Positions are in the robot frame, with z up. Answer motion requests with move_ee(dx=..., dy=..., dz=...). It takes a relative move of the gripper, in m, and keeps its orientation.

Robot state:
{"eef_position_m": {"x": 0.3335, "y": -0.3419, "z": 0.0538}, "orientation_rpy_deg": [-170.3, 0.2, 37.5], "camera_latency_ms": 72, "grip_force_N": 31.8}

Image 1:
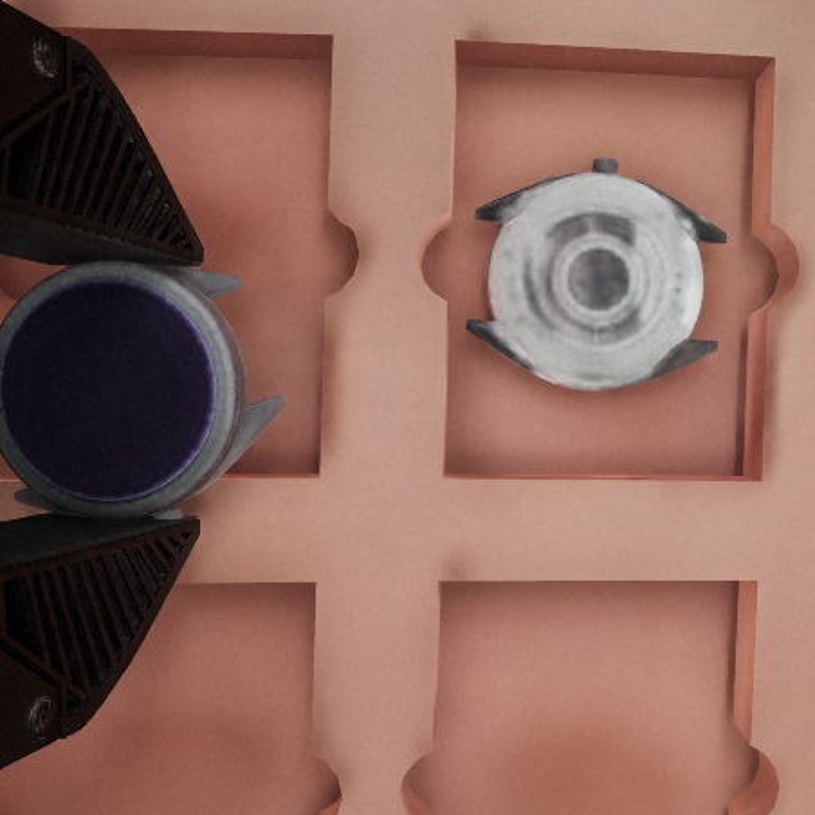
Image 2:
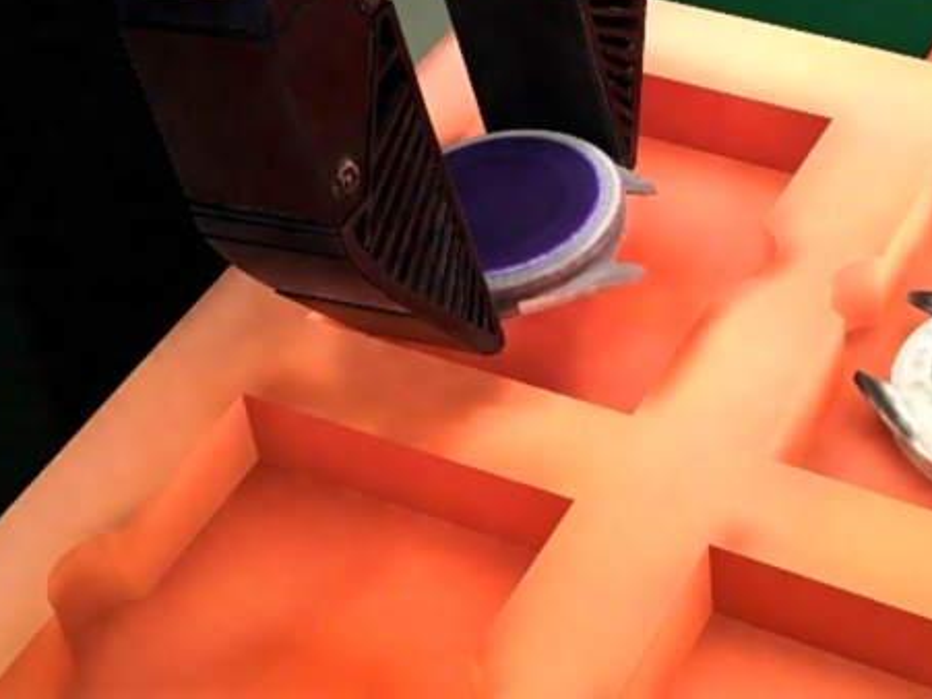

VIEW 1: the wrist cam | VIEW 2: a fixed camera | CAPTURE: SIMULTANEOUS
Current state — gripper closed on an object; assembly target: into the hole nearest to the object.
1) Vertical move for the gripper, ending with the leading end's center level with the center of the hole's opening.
move_ee(dx=0.0000, dy=0.0000, dz=-0.0119)
